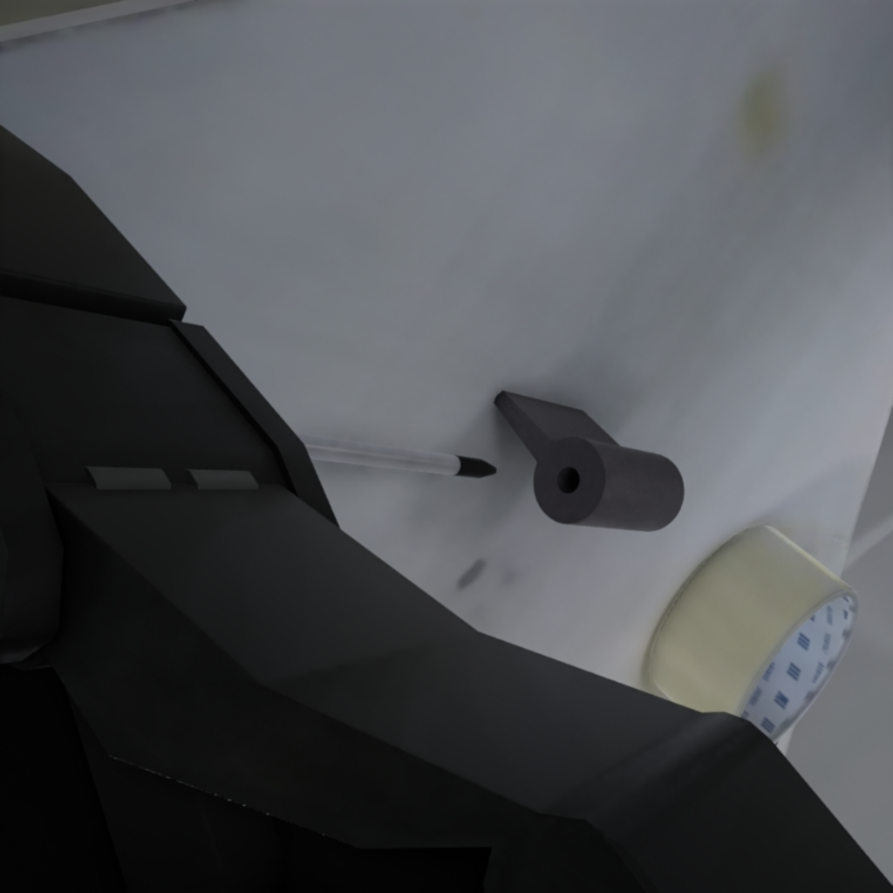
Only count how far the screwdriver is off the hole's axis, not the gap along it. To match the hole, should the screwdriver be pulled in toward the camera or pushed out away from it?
Pulled in

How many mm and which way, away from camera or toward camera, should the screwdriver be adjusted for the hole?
6.0 mm toward the camera.
